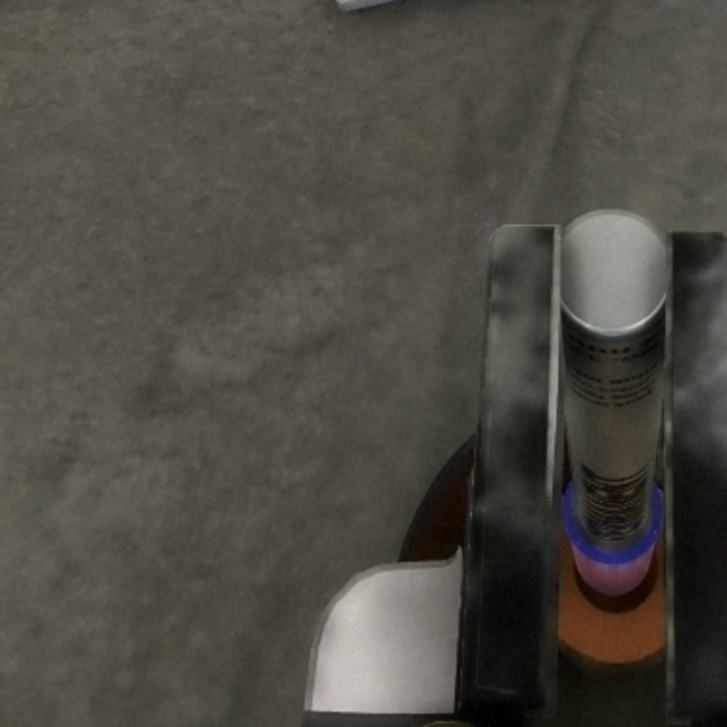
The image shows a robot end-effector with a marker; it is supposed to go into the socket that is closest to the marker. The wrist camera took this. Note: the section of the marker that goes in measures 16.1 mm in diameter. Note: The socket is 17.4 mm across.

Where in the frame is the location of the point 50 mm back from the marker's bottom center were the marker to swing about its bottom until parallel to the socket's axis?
(613, 504)

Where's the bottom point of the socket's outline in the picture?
(616, 613)

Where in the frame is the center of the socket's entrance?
(615, 564)

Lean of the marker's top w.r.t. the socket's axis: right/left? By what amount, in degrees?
0°

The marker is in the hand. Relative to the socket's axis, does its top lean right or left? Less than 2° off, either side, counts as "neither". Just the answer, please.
neither

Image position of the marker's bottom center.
(612, 552)

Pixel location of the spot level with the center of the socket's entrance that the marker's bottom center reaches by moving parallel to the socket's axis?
(612, 553)

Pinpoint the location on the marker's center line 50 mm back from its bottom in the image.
(612, 505)

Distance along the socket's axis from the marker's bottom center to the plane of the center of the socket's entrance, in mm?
Can't tell exactly from nearly end-on: probably 0 to 11 mm. A look from the side would help.

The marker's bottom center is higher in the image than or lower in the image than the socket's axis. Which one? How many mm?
Higher, 2 mm

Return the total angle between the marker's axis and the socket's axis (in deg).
0°
